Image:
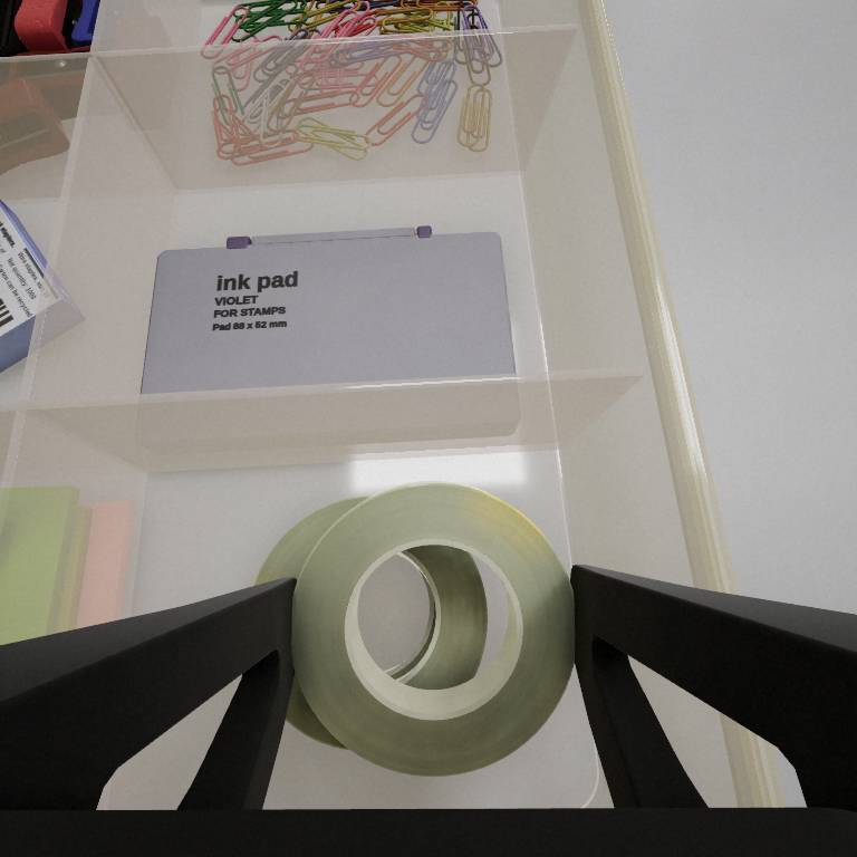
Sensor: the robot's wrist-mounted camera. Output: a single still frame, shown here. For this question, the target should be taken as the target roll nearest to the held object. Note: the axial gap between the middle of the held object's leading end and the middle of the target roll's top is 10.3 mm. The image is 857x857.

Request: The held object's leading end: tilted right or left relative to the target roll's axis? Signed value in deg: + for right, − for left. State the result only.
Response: -2

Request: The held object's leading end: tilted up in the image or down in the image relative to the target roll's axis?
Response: up

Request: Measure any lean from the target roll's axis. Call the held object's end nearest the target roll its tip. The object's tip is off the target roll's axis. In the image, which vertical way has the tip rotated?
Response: Up

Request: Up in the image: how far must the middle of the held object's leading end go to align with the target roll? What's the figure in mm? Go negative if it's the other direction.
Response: -0.1
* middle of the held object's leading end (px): (433, 612)
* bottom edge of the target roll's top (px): (361, 752)
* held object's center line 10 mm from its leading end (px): (433, 628)
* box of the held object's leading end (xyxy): [301, 480, 564, 747]
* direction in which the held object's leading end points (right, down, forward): [-0.01, 0.05, 1.00]
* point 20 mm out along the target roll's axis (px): (352, 612)
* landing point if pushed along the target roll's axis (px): (433, 613)
